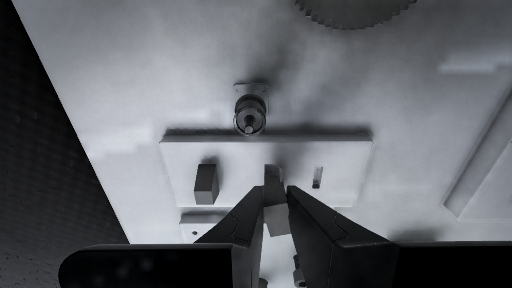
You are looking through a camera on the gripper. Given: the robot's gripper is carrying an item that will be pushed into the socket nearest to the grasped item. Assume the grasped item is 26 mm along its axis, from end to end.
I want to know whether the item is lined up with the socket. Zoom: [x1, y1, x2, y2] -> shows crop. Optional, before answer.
[240, 150, 340, 250]
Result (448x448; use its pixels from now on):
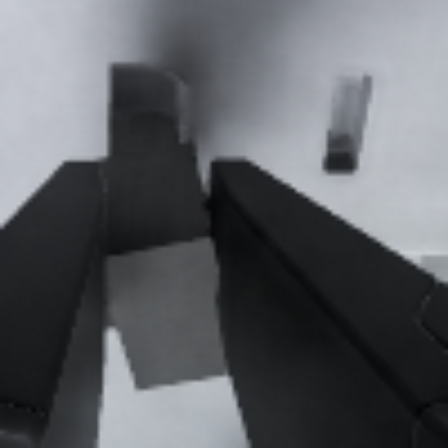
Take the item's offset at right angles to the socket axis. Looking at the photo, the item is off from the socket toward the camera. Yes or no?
No
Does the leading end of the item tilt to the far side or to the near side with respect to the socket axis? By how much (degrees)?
far side, 2°
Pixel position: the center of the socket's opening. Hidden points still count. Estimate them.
(147, 121)
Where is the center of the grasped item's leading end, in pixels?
(152, 162)
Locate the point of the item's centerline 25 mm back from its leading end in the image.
(171, 312)
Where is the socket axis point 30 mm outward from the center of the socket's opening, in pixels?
(164, 301)
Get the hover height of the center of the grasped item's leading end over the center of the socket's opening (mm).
3.9 mm
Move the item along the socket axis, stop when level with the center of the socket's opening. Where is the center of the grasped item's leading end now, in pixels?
(150, 142)
